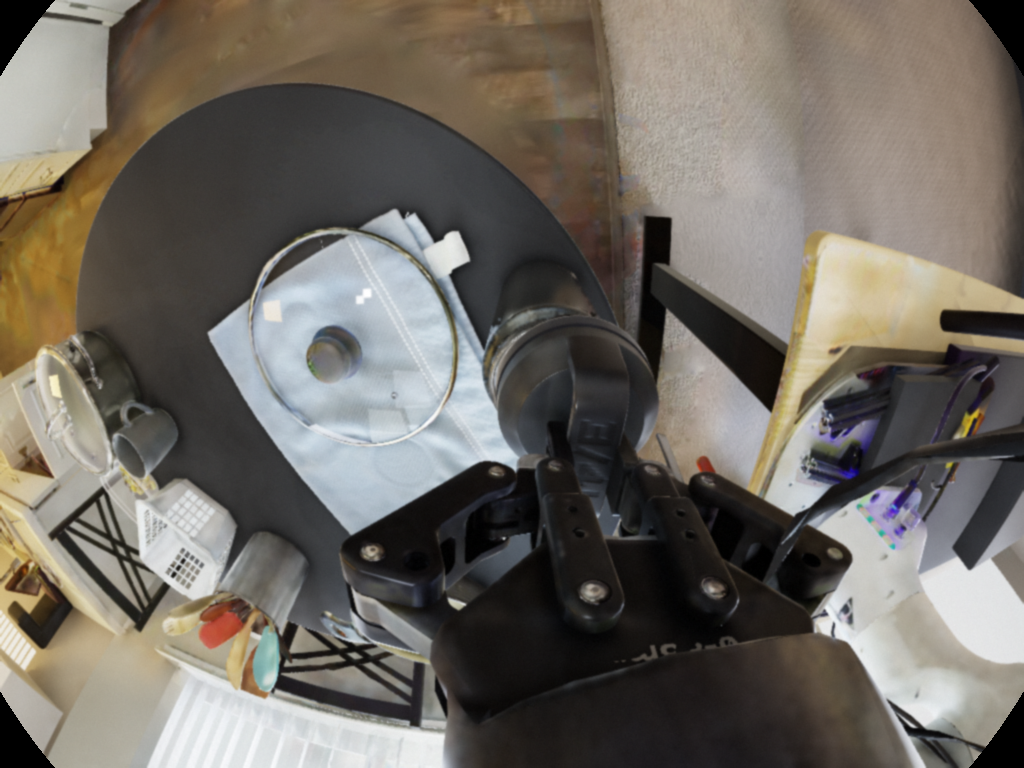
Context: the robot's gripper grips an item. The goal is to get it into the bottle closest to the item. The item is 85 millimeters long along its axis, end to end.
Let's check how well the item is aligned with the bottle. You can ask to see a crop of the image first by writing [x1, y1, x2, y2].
[430, 210, 750, 530]
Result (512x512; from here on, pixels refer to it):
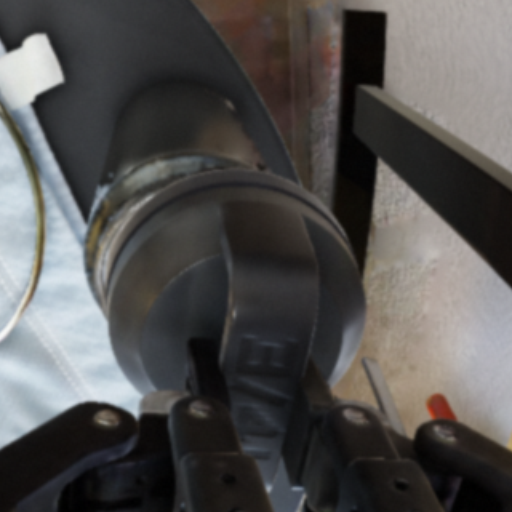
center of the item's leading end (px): (226, 259)
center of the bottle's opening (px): (195, 281)
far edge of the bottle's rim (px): (209, 361)
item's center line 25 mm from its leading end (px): (232, 293)
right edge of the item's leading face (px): (321, 244)
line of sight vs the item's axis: 26 degrees
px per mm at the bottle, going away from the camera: 2.5
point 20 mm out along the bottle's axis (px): (198, 307)
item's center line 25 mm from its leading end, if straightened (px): (233, 292)
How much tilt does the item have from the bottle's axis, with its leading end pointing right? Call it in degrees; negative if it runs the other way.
1
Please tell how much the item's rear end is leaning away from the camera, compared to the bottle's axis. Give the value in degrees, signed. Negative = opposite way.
1
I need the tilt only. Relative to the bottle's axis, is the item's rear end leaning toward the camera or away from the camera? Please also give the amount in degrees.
away, 1 degree
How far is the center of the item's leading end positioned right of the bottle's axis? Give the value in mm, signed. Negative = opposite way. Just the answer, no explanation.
11.8
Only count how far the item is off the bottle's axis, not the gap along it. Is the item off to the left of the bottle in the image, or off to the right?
It's off to the right.
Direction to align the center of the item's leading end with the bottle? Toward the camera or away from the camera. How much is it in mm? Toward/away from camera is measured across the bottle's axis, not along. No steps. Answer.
away, 10.2 mm
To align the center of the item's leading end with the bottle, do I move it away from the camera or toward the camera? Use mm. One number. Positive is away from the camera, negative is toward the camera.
10.2
